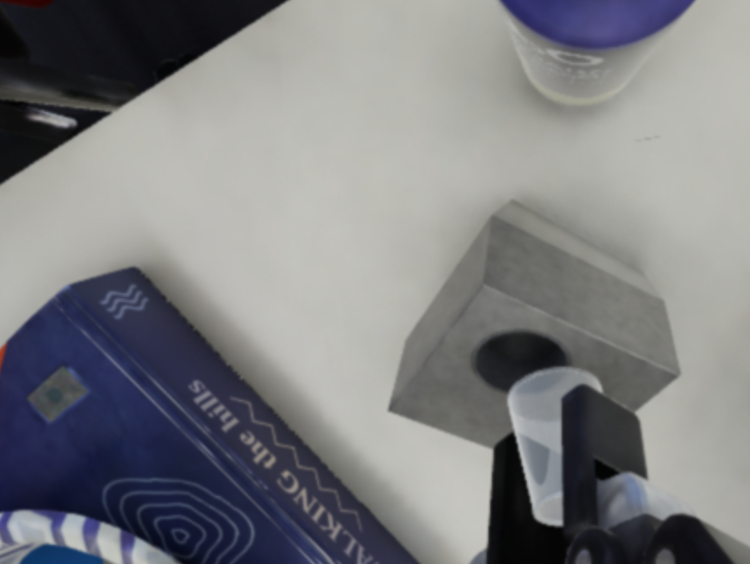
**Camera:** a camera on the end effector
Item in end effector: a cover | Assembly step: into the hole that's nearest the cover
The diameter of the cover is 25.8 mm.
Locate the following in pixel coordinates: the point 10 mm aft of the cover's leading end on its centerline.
(559, 427)

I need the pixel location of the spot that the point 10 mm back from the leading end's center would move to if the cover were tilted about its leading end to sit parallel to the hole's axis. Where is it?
(555, 426)

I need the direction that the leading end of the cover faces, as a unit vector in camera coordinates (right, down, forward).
[-0.09, -0.70, 0.71]

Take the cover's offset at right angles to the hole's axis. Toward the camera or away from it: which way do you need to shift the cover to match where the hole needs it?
Away

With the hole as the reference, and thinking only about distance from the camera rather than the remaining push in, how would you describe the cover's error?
Closer to the camera than the target

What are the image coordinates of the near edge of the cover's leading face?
(556, 366)

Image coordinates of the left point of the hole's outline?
(475, 363)

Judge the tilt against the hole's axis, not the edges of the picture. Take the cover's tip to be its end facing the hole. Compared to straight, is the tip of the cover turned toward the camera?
Yes

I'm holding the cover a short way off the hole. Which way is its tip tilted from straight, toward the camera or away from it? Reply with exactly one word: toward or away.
toward

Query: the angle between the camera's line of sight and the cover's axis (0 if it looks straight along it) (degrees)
57.7 degrees

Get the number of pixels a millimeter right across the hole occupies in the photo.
3.2

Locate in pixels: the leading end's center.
(554, 394)

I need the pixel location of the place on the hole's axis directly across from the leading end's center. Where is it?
(519, 414)

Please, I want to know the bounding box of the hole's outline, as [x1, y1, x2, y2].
[475, 331, 567, 393]

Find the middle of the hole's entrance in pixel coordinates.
(521, 364)

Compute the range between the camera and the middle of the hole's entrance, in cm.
18.1 cm

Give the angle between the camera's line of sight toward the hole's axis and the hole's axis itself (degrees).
49.4 degrees

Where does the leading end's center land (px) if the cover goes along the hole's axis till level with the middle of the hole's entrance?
(554, 344)

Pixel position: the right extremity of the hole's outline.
(567, 365)
